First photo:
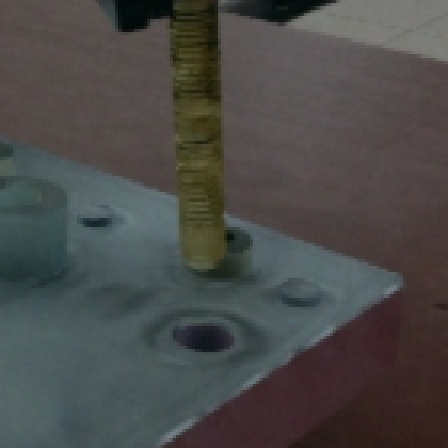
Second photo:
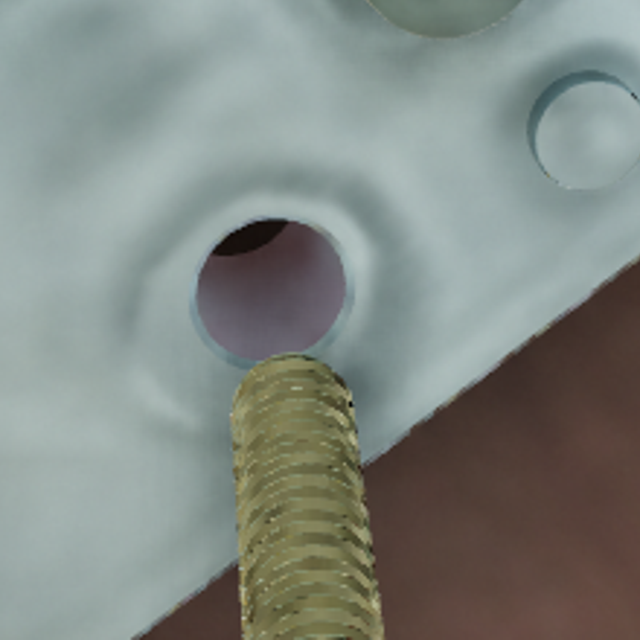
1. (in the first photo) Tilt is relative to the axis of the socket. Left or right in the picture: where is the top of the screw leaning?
Left
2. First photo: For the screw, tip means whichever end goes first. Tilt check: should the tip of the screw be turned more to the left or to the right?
left
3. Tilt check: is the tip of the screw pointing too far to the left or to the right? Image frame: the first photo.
right
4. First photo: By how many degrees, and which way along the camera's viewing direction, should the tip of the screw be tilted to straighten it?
5° toward the camera
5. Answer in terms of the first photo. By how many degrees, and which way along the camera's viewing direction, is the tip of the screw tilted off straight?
5° away from the camera
